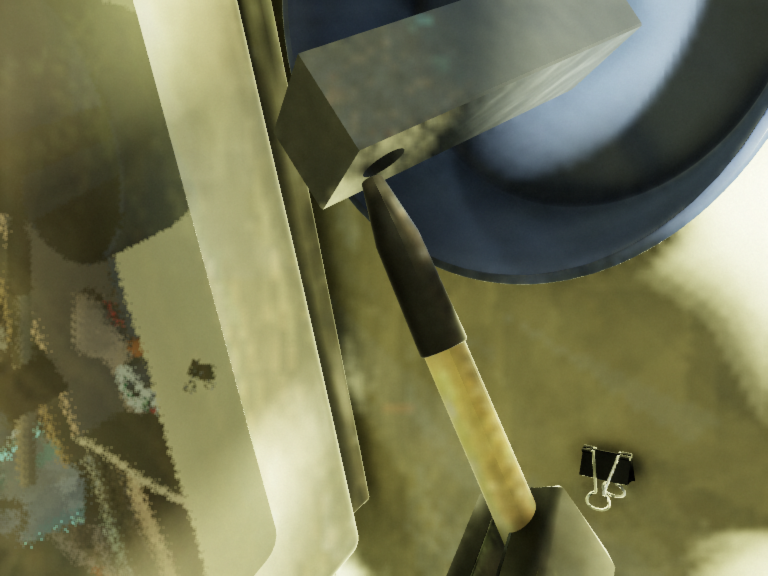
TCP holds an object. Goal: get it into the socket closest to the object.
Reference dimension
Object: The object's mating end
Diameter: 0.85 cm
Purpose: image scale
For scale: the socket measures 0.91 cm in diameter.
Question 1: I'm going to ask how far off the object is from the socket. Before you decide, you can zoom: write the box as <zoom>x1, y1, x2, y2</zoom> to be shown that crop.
<zoom>290, 120, 520, 350</zoom>
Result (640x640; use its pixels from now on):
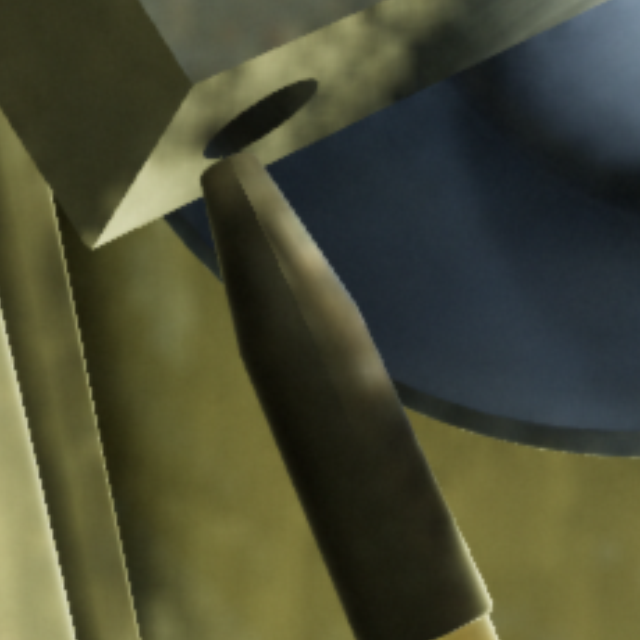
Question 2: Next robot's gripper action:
Swing the object's rear end 9 degrees right, pivoting on its leading end. Move the object 3.5 mm right and 1.1 mm away from the camera. Then push it straight in.
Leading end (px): [226, 164]
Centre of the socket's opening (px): [260, 119]
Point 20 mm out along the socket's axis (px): [420, 371]
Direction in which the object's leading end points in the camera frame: [-0.39, -0.92, 0.07]
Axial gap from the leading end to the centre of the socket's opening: 1.5 mm
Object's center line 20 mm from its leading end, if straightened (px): [386, 418]
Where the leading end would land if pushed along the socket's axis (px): [214, 145]
